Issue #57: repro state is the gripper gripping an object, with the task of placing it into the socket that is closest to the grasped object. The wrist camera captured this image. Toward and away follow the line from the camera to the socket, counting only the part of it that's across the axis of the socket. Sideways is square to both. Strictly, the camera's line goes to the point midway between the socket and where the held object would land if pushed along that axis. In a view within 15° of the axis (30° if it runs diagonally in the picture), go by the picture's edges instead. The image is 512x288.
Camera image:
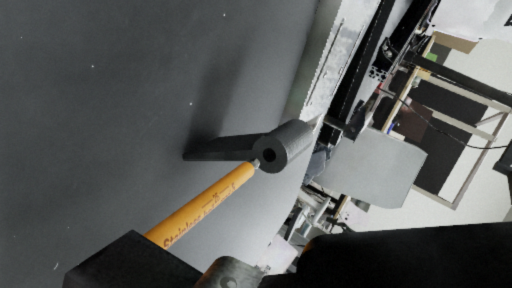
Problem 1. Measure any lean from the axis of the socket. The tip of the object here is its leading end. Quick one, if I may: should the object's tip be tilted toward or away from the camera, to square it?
Toward

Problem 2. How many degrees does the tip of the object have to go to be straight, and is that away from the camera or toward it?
7°, toward the camera

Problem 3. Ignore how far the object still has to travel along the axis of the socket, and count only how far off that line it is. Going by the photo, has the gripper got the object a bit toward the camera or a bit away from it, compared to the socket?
A bit toward the camera, 8.4 mm.

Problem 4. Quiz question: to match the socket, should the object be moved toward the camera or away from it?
Away from it
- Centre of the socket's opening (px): [269, 155]
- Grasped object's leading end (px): [255, 162]
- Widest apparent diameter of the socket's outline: 15 px
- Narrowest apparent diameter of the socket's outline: 13 px
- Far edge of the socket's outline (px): [264, 158]
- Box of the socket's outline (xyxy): [262, 148, 275, 162]
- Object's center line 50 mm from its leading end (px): [209, 199]
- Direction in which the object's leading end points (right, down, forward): [0.36, -0.24, 0.90]
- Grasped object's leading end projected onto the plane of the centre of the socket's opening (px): [278, 146]
